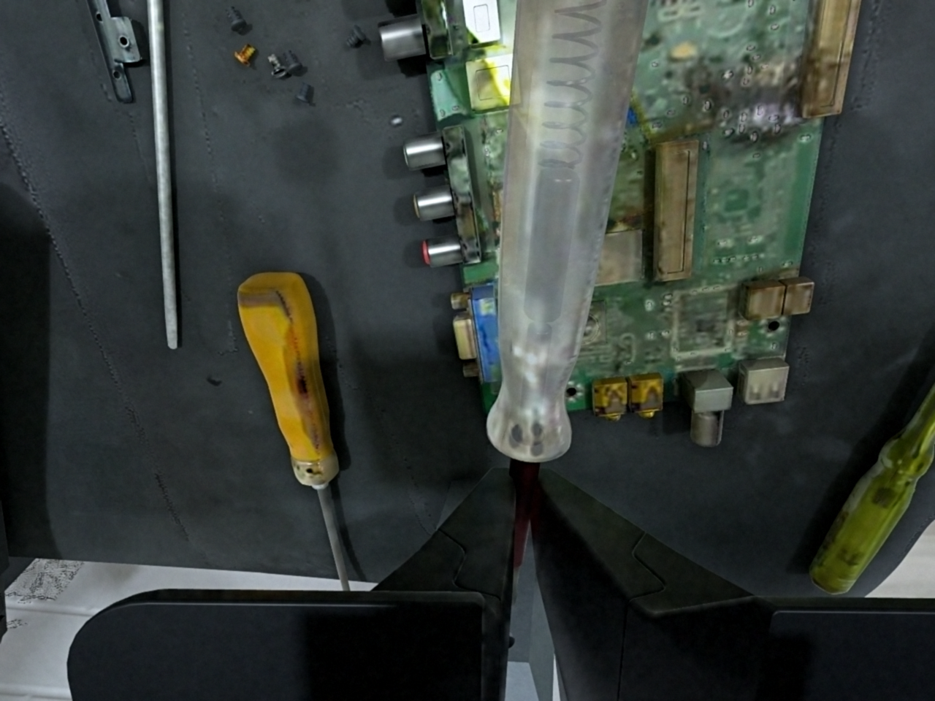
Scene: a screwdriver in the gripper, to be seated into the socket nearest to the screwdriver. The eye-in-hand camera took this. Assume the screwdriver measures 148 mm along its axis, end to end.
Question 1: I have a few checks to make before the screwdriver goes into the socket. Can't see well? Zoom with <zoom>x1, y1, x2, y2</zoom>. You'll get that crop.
<zoom>410, 500, 610, 700</zoom>
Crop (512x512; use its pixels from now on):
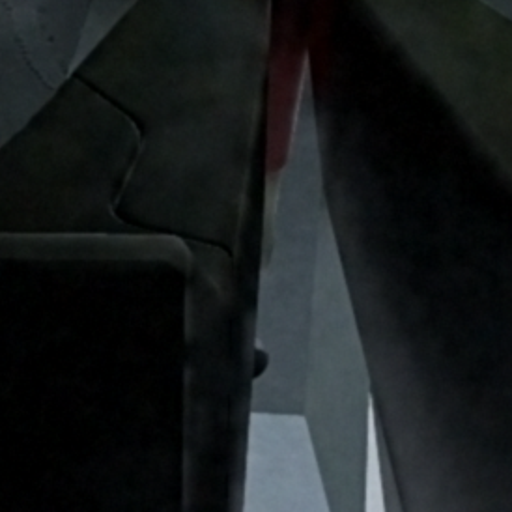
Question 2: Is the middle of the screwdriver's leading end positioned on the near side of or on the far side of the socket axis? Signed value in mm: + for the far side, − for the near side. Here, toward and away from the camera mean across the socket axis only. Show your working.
Leading end at (250, 273), socket at (241, 357)
Gap along the axis ≈ 13.6 mm
Pushed straight in, it lands at (272, 354)
Its miss has a component of 6.2 px to the near side
Scale that way ≈ 8.88 px/mm
Offset = 6.2 / 8.88 = 0.7 mm
Answer: -0.7
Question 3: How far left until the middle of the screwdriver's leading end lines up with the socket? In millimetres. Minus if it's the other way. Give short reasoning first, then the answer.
Leading end at (250, 273), socket at (241, 357)
Gap along the axis ≈ 13.6 mm
Pushed straight in, it lands at (272, 354)
Its miss has a component of 31.1 px right
Scale that way ≈ 9.28 px/mm
Offset = 31.1 / 9.28 = 3.4 mm
Answer: 3.4
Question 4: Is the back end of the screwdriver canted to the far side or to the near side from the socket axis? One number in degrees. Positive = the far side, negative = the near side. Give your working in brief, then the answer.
Leading end at (250, 273)
30 mm back along its center line: (271, 116)
If it were straight, that would be at (194, 65)
The difference has a component of 60.4 px to the near side
At about 8.58 px/mm, that's 60.4 / 8.58 = 7.0 mm
Its back end leans asin(7.0 / 30) = 13° that way, so its leading end points to the far side
Answer: -13
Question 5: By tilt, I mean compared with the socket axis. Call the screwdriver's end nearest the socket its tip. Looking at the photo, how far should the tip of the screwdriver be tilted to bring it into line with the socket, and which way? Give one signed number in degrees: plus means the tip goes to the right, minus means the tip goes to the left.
10°
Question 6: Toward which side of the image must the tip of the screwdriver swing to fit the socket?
Right
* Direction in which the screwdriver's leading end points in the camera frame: [-0.01, 0.78, 0.62]
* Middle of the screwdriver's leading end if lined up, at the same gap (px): (218, 277)
